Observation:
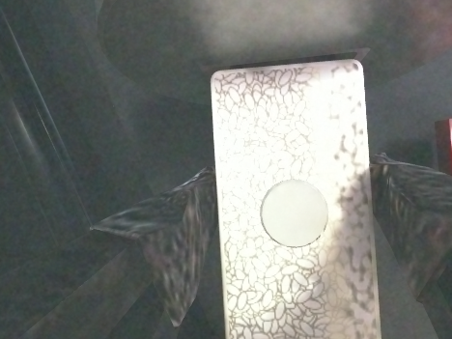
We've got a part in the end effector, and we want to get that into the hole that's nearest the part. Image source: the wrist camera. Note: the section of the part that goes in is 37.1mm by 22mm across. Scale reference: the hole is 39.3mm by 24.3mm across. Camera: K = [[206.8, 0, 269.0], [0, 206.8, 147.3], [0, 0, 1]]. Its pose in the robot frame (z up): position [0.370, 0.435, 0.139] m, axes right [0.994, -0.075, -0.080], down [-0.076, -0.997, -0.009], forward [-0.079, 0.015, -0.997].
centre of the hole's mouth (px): (283, 76)
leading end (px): (283, 78)
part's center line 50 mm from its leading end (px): (295, 252)
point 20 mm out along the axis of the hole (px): (287, 138)
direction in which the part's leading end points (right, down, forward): [-0.06, -1.00, 0.02]
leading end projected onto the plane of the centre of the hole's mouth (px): (283, 68)
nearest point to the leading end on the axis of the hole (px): (283, 85)

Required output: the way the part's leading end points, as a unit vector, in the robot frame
[0.01, 1.00, -0.01]

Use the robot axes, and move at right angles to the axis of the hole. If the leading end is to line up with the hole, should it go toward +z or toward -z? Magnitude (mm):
-z, 6.3 mm

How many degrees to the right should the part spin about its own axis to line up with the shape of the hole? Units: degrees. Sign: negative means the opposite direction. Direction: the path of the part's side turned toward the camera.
-1

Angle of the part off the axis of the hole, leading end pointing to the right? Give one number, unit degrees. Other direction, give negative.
1

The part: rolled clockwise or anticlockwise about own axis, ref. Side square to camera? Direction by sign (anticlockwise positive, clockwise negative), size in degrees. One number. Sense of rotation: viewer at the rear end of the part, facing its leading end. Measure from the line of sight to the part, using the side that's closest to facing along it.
-2

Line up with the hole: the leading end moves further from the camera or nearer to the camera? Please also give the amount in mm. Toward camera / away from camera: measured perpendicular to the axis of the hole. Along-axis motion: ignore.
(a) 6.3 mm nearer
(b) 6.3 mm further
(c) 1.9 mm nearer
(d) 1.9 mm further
b

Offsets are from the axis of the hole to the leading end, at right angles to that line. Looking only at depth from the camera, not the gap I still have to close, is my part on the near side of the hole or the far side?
It's on the near side.

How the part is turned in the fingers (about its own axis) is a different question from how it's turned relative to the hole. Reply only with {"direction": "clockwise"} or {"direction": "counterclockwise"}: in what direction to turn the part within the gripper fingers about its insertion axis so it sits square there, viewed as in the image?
{"direction": "counterclockwise"}

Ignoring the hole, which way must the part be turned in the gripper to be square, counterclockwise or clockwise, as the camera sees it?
It must be turned counterclockwise in the gripper.

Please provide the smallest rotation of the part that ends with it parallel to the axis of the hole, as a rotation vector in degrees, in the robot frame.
[0, 0, 1]
